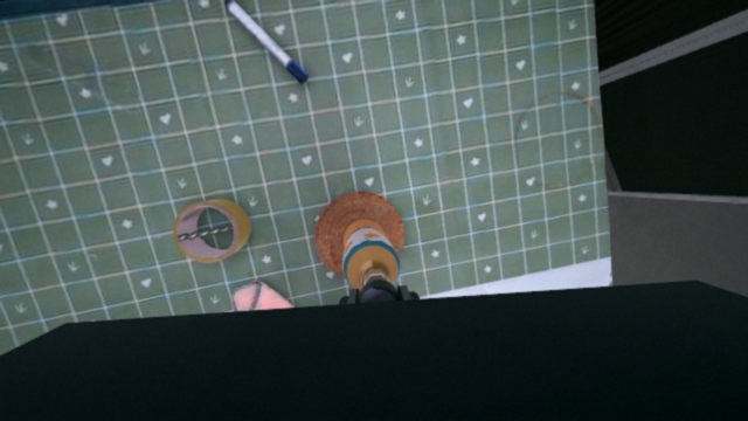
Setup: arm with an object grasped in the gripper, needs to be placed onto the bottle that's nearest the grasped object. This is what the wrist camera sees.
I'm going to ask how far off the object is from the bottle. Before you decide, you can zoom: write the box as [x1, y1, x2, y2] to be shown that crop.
[310, 230, 430, 350]
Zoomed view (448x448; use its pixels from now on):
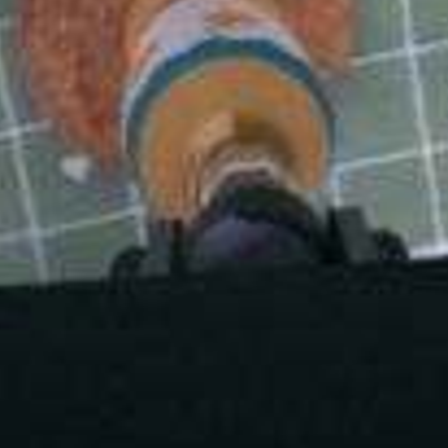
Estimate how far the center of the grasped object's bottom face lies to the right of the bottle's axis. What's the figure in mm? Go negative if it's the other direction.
-0.7
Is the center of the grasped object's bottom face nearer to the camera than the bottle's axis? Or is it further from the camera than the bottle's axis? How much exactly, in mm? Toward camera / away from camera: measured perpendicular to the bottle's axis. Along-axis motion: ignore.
6.6 mm nearer
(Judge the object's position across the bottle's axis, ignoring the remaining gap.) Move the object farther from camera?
Yes
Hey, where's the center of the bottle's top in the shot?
[249, 209]
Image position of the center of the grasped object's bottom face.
[256, 248]
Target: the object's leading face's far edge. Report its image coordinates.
[273, 312]
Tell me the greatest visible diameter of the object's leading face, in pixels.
142
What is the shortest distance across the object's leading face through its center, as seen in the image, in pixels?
134
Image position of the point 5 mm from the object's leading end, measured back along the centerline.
[257, 260]
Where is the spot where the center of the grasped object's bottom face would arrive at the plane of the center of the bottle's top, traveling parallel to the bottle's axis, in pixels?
[240, 184]
